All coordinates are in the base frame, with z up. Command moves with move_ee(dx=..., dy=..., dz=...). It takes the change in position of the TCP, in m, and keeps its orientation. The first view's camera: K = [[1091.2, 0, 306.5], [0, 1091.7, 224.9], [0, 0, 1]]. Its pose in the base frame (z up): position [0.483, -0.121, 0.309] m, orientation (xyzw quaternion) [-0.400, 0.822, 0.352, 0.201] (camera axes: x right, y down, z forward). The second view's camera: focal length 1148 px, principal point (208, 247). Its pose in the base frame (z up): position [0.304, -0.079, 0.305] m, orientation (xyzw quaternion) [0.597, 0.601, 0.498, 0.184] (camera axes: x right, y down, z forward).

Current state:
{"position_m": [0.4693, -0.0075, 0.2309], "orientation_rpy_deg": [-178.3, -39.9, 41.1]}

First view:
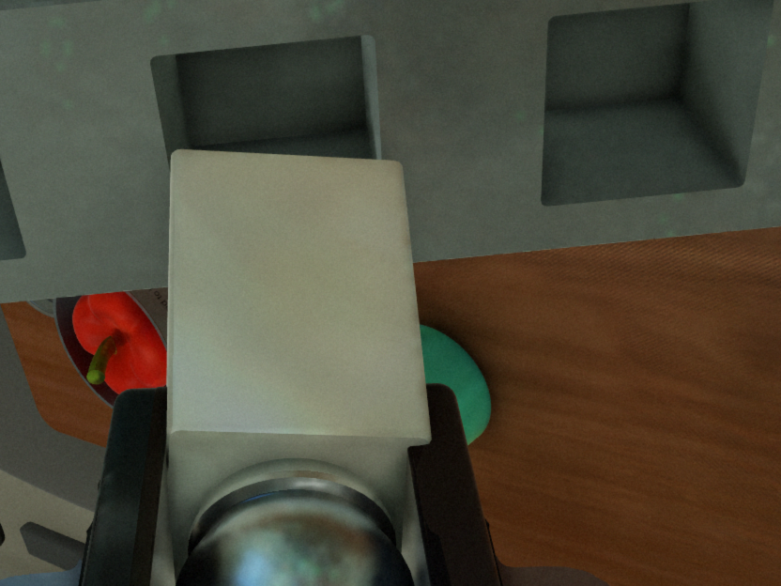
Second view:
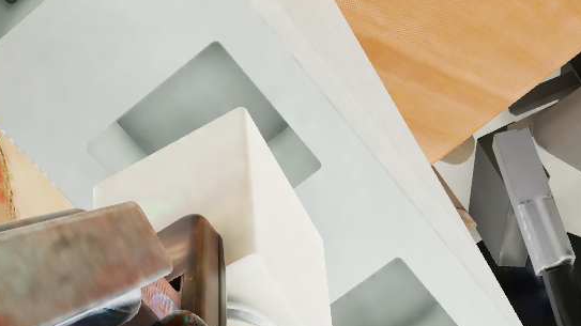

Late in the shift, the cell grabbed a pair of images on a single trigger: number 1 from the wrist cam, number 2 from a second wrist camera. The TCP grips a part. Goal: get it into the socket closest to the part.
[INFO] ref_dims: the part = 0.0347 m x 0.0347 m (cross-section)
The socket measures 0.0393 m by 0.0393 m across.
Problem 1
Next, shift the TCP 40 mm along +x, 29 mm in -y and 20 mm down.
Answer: move_ee(dx=0.0400, dy=-0.0290, dz=-0.0200)

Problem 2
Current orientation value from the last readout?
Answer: [-178.3, -39.9, 41.1]

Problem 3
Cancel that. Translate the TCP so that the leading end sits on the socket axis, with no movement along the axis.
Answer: move_ee(dx=0.0003, dy=0.0000, dz=0.0002)
